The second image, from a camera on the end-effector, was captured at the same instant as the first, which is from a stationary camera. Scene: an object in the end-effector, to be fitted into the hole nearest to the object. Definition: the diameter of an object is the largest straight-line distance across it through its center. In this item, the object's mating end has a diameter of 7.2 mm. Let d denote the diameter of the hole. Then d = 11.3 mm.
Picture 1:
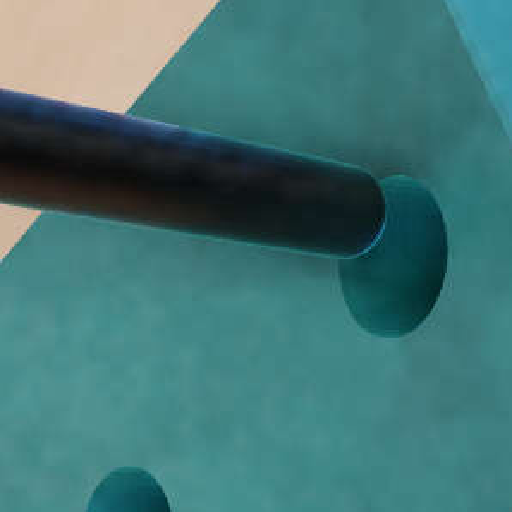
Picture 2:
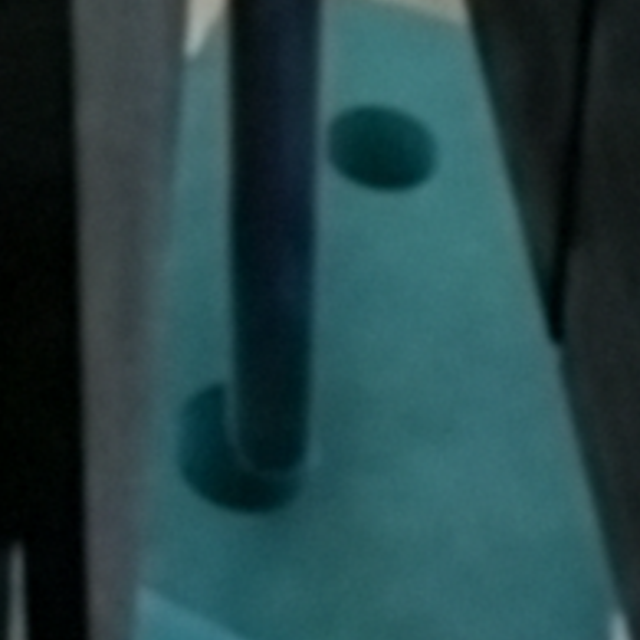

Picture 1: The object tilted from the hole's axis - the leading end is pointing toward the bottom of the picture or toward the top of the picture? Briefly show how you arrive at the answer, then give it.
Leading end at x=365, y=215
20 mm back along its center line: x=144, y=174
If it were straight, that would be at x=136, y=190
The difference has a component of 16.7 px toward the top of the picture
At about 15.23 px/mm, that's 16.7 / 15.23 = 1.1 mm
Its back end leans asin(1.1 / 20) = 3° that way, so its leading end points toward the bottom of the picture
Answer: down
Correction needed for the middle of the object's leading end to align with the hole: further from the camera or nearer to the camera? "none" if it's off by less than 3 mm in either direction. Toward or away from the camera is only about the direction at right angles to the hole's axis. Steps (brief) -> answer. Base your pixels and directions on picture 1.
Picture 1: leading end at x=365, y=215, hole at x=392, y=256
Picture 2: leading end at x=271, y=447, hole at x=243, y=444
Let g be the gap along the axis, d the offset away from picture 1's camera, and s the offset downward in picture 1
s ≈ -2.6 mm
In picture 1 it looks 2.1 mm out along the axis: 0.75 g + 0.66 d = 2.1
In picture 2 it looks 2.1 mm across the axis (right is positive): 0.89 d - 0.46 s = 2.1
Solving: g = 1.9 mm, d = 1.0 mm
Answer: none
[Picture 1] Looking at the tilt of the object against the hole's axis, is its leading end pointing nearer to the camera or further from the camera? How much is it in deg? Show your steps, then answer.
Leading end at x=365, y=215
20 mm back along its center line: x=144, y=174
If it were straight, that would be at x=136, y=190
The difference has a component of 6.2 px nearer to the camera
At about 9.26 px/mm, that's 6.2 / 9.26 = 0.7 mm
Its back end leans asin(0.7 / 20) = 2° that way, so its leading end points further from the camera
Answer: further, 2°
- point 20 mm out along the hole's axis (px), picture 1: x=164, y=233
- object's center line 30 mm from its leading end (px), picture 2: x=274, y=113
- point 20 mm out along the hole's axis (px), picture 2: x=245, y=216
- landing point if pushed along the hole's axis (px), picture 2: x=270, y=469
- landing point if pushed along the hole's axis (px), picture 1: x=386, y=218
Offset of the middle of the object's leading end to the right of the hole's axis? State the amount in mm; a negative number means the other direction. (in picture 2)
2.1
